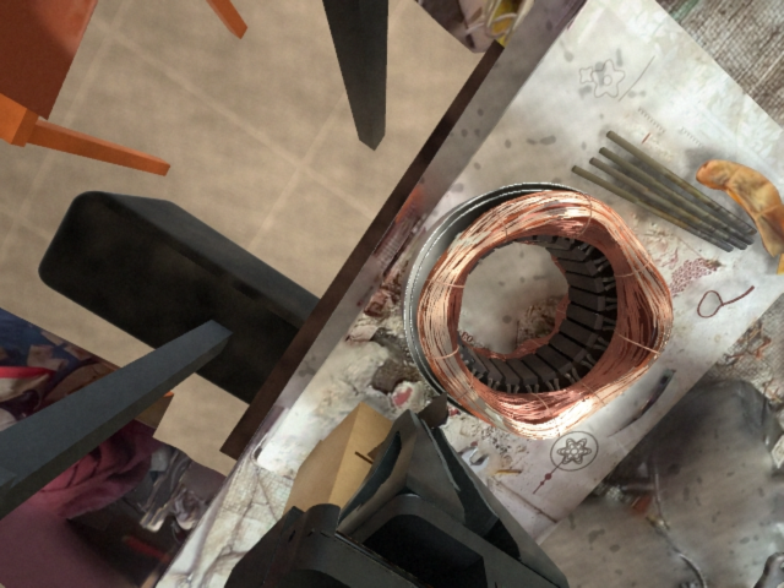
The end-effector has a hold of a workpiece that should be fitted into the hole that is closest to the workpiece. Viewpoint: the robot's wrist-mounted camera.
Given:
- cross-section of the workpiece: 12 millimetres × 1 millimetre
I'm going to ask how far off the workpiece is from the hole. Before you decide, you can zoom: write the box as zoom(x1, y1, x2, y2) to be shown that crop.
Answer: zoom(300, 390, 430, 520)
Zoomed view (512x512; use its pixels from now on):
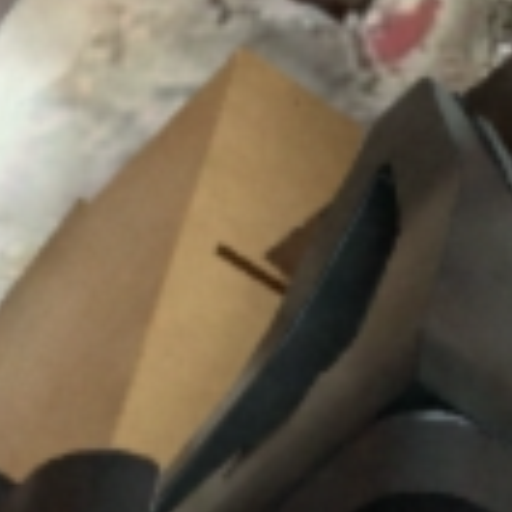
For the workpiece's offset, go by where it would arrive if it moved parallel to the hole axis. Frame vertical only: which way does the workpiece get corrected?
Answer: Toward the top
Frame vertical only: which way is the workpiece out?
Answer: Toward the bottom
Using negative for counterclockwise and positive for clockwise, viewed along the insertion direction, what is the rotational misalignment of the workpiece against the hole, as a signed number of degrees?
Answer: +9.1°
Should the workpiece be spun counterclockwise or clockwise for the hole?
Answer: Counterclockwise
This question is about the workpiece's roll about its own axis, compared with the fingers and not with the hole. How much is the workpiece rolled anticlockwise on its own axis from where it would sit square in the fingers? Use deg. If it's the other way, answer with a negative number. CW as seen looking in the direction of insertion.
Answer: -9.6
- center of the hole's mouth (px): (254, 271)
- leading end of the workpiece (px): (297, 282)
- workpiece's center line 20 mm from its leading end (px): (381, 210)
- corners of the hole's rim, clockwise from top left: (218, 241), (292, 288), (289, 301), (215, 253)
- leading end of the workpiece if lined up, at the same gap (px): (276, 251)
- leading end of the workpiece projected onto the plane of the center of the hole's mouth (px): (273, 302)
